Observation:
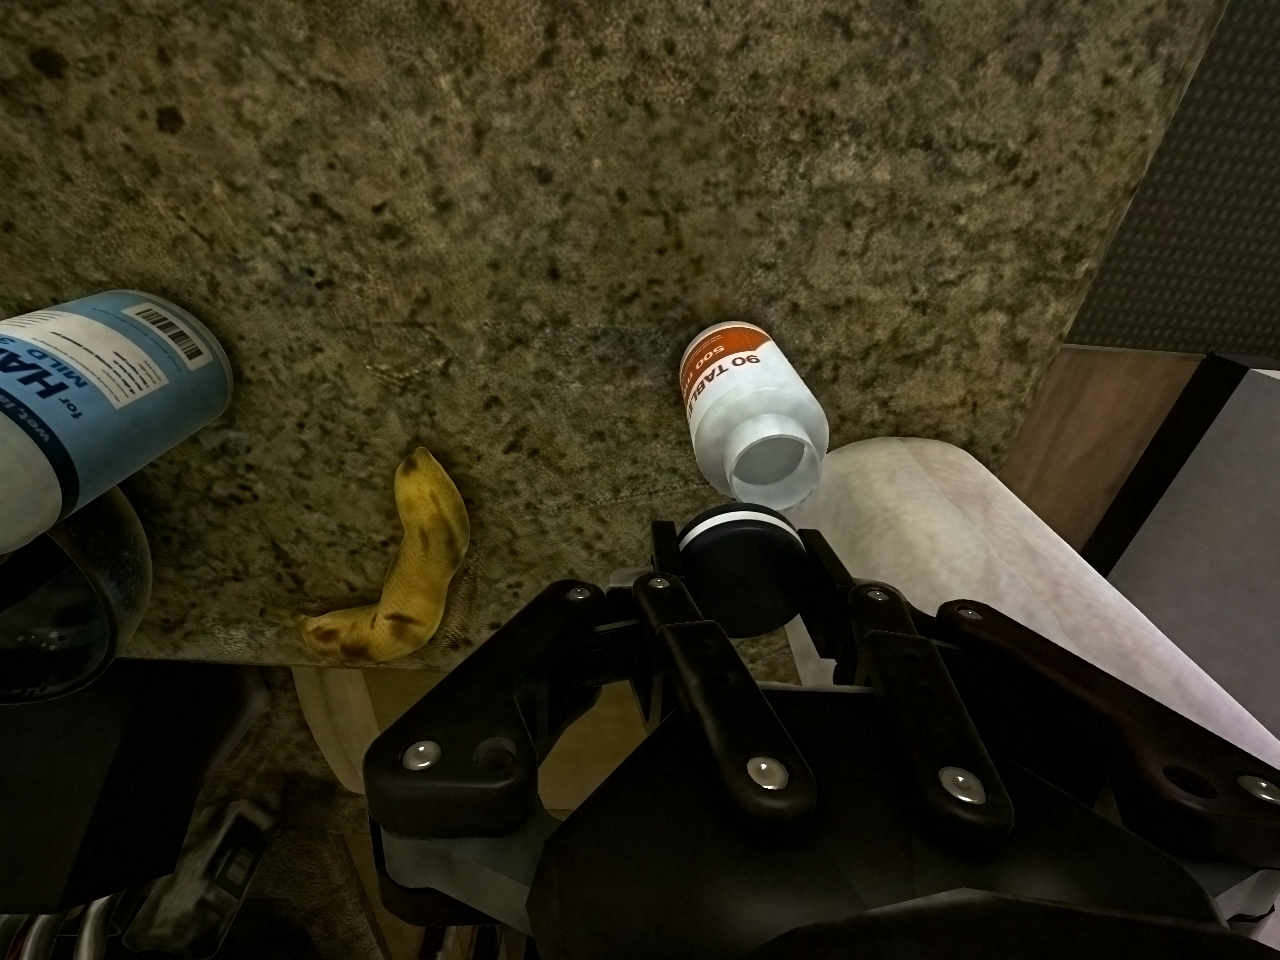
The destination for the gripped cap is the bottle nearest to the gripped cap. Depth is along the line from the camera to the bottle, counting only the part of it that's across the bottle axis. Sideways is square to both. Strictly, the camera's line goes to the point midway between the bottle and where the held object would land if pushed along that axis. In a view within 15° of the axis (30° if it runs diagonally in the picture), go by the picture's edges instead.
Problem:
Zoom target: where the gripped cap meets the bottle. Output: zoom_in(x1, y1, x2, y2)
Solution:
zoom_in(570, 350, 940, 720)
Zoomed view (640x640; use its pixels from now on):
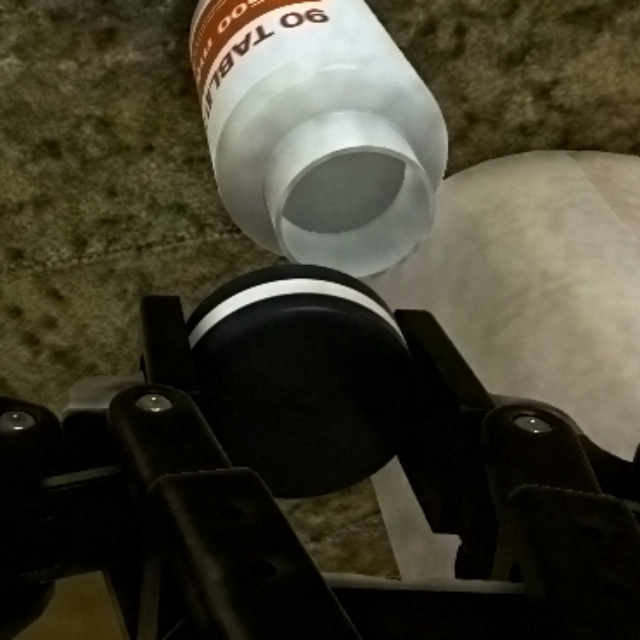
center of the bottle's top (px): [355, 217]
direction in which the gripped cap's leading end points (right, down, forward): [0.01, -0.46, 0.89]
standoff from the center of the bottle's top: 30.0 mm
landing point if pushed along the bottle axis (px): [263, 265]
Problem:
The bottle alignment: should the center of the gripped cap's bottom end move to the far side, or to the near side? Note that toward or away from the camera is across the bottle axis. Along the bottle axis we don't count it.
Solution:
near side
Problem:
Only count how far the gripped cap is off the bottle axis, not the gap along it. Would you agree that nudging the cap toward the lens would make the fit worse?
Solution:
No
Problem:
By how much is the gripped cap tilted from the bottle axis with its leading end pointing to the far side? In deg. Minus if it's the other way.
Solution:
4
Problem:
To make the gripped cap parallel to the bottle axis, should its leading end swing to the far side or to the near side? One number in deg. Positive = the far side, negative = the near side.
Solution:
-4
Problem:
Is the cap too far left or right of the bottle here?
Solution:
left
